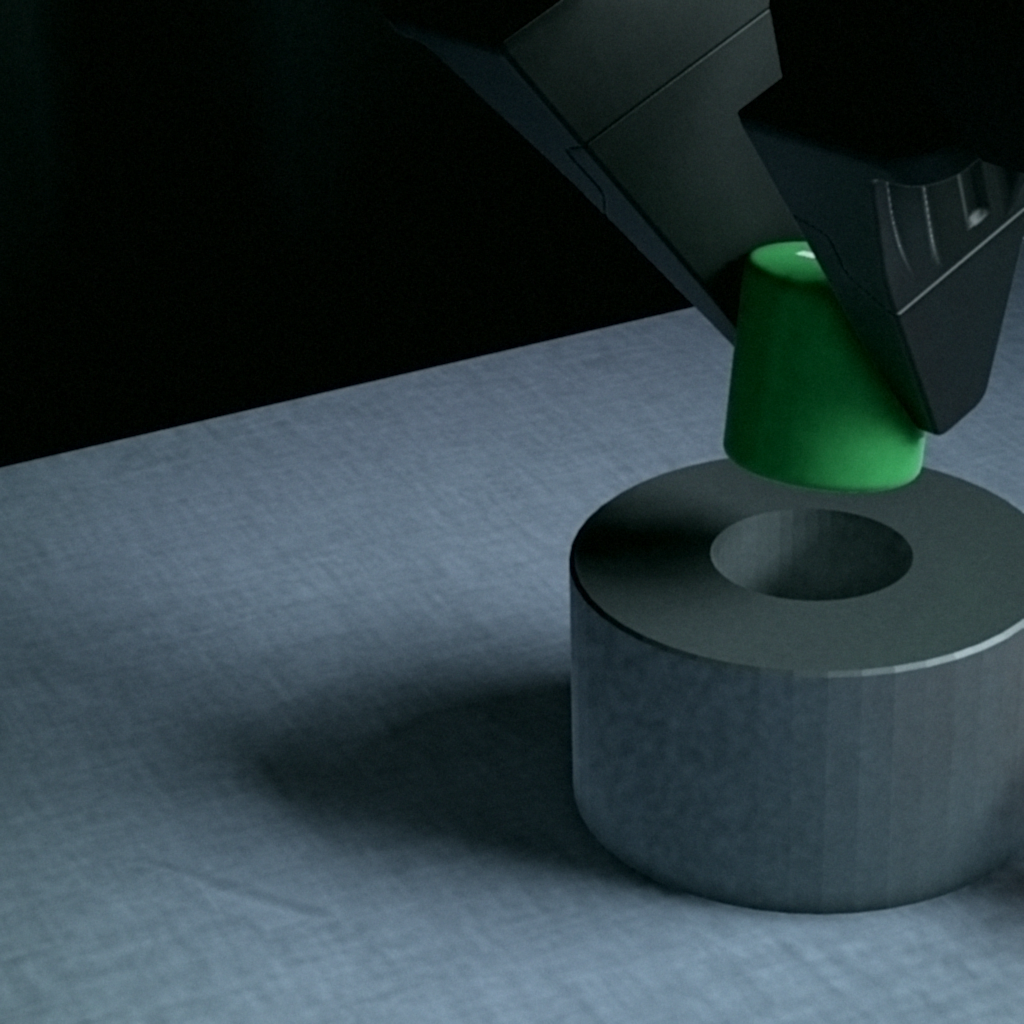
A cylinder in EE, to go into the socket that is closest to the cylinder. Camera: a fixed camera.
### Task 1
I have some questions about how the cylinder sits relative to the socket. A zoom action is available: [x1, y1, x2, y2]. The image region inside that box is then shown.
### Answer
[514, 220, 1024, 730]
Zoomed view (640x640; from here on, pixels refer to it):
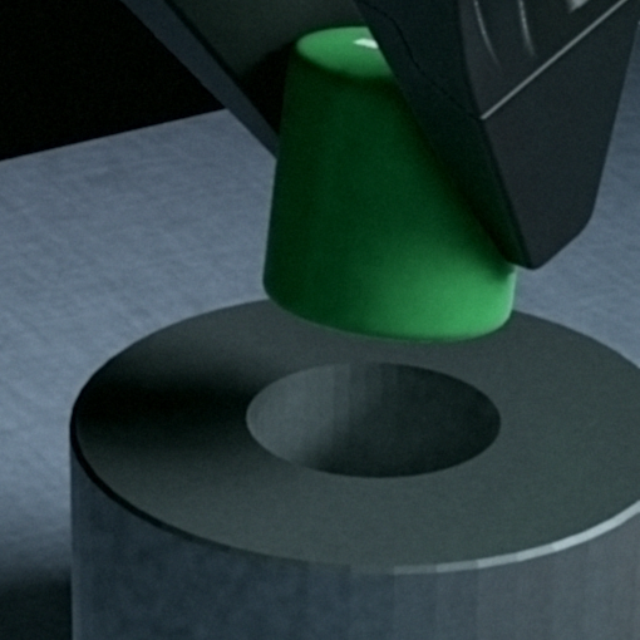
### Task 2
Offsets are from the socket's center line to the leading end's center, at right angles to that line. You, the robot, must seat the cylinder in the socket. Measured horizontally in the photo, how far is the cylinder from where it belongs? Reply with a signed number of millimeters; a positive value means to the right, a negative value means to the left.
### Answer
+1.0 mm
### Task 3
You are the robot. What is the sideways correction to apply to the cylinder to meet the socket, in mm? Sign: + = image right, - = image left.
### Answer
-1.0 mm
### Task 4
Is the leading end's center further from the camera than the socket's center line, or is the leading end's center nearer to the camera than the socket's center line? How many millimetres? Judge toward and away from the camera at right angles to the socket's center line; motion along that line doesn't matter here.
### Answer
Nearer, 2.5 mm
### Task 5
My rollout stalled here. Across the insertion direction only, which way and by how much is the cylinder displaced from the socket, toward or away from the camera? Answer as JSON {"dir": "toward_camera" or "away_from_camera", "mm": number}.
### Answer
{"dir": "toward_camera", "mm": 2.5}
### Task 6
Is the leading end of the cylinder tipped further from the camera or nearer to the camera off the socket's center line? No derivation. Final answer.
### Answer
Nearer
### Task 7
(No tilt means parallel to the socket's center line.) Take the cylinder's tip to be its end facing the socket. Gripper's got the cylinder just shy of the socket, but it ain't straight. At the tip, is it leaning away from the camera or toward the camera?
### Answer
Toward
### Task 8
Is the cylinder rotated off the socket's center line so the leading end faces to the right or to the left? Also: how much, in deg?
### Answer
Left, 6°
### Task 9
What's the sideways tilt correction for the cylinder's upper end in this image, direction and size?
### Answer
Left, 6°
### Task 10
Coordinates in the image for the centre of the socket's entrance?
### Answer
(373, 418)
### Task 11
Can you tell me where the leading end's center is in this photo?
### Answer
(384, 304)
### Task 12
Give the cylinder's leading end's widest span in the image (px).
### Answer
250 px
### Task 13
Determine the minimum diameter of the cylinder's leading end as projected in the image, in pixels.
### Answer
74 px
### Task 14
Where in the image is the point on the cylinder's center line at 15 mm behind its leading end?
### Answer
(400, 178)
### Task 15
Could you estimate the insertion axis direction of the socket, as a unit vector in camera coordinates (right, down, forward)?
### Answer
[0.03, 0.90, 0.44]
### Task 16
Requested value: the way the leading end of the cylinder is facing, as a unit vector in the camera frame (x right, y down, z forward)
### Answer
[-0.08, 0.94, 0.32]
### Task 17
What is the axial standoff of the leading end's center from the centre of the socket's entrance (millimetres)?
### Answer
15.9 mm
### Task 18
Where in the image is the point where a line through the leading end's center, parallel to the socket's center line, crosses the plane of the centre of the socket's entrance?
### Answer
(381, 428)
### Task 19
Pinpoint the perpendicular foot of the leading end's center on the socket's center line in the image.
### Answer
(376, 295)
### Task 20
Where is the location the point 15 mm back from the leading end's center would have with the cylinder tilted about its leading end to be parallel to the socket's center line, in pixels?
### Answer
(387, 183)
